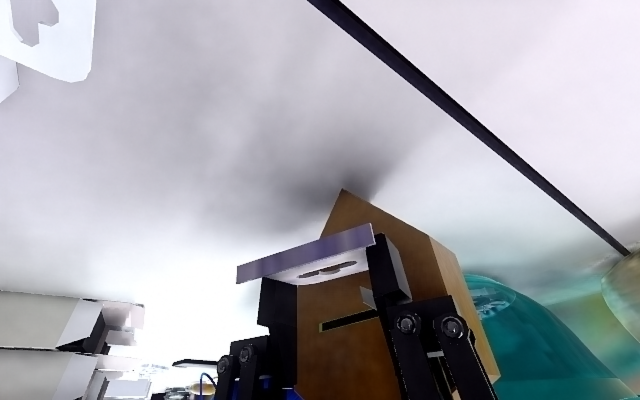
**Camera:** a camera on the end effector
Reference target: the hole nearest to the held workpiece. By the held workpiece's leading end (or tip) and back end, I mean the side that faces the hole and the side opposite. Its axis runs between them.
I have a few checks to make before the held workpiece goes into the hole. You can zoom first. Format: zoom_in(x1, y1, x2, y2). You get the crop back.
zoom_in(200, 120, 480, 400)
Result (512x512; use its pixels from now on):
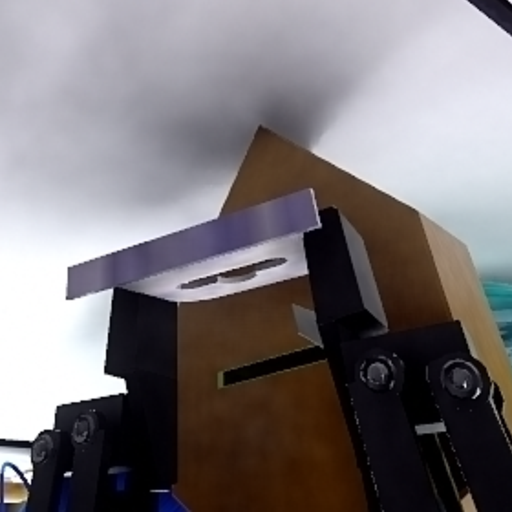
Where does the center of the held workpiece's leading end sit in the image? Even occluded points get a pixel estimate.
(257, 283)
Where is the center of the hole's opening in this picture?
(285, 362)
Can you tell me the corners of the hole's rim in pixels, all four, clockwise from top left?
(223, 371), (358, 333), (362, 350), (223, 386)
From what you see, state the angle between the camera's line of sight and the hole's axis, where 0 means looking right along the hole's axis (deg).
39
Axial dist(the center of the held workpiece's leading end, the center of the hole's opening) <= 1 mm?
No
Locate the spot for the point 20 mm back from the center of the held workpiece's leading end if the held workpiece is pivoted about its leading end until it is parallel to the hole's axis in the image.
(193, 259)
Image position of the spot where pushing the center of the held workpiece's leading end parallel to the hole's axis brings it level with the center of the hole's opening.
(305, 301)
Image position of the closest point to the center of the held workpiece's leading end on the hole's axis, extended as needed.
(234, 349)
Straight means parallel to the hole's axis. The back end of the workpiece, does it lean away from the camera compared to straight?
No
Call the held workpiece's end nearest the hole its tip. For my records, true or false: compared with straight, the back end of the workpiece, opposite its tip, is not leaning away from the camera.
True
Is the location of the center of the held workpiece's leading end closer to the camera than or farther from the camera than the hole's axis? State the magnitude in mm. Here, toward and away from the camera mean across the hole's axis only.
1.8 mm closer
